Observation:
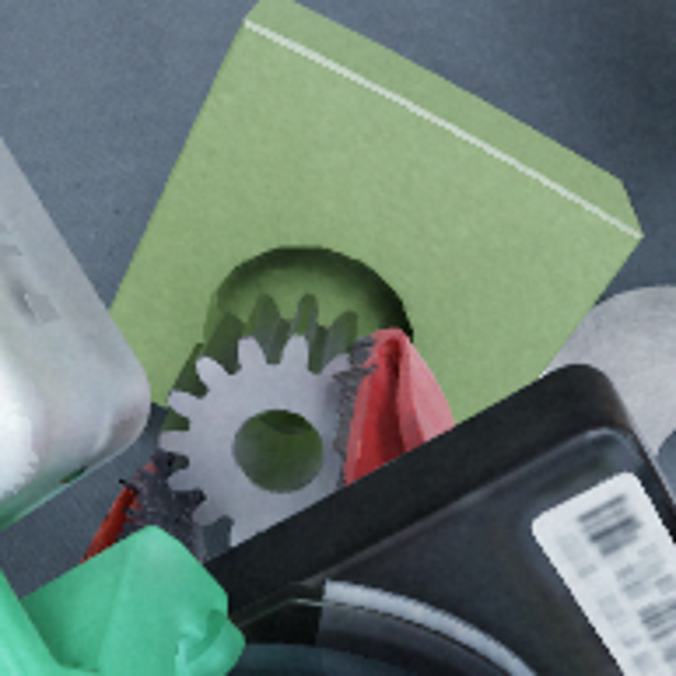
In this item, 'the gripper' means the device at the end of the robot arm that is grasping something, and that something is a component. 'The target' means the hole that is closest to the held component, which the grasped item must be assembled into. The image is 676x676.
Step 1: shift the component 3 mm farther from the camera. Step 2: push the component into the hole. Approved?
Not yet. That move goes the wrong way. Swing the component's tail end 11.9 degrees farther from the camera, pivoting on its leading end. Move the component 3 mm closer to the camera. Then guide it straight in.
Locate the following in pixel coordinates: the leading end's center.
(291, 397)
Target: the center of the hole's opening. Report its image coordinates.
(307, 342)
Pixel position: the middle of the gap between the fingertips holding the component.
(285, 420)
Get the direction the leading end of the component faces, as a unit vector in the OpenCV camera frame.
[0.15, -0.39, 0.91]
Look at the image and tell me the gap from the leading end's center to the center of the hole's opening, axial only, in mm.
17
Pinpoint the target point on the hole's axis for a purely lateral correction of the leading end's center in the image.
(296, 385)
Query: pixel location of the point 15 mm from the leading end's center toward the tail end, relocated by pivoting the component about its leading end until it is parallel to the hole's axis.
(280, 442)
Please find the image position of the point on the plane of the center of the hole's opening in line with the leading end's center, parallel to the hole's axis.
(303, 353)
